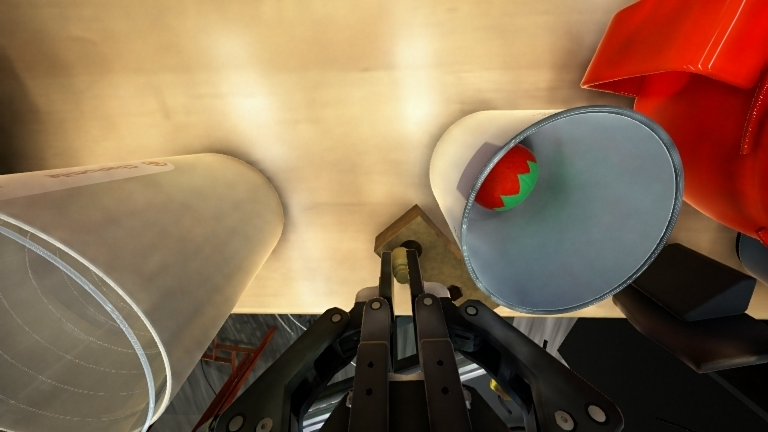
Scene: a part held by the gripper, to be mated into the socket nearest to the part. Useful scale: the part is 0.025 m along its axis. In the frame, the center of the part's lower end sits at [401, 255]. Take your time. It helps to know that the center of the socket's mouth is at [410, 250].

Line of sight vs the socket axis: 30°
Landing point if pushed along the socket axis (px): [400, 254]
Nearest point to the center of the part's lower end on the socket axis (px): [410, 252]

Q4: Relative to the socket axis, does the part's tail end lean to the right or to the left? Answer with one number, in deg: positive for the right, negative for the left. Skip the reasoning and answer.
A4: 0

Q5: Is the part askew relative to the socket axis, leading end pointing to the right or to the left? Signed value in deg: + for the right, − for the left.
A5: 0

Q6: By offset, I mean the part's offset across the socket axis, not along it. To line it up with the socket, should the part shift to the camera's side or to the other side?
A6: the camera's side

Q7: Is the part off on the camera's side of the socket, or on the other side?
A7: the other side

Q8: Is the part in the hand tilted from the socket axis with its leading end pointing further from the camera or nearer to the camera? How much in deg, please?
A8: Further, 2°
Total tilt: 2°
